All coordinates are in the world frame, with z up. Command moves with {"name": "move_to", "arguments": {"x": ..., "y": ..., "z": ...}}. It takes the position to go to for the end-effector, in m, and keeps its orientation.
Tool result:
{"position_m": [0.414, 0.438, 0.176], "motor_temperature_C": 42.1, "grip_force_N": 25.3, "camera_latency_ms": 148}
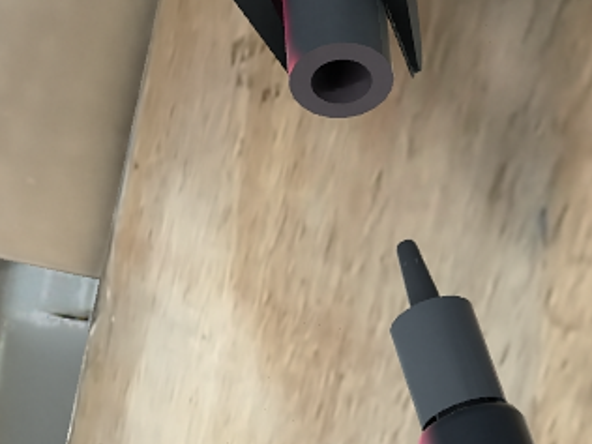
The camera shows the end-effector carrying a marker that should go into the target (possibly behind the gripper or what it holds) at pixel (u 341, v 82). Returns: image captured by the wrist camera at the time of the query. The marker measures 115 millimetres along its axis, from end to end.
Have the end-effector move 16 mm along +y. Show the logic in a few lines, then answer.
Now at [0.414, 0.438, 0.176]
Move by [0.000, 0.016, 0.000]
x: 0.414 + 0.000 = 0.414
y: 0.438 + 0.016 = 0.454
z: 0.176 + 0.000 = 0.176
Final answer: {"name": "move_to", "arguments": {"x": 0.414, "y": 0.454, "z": 0.176}}
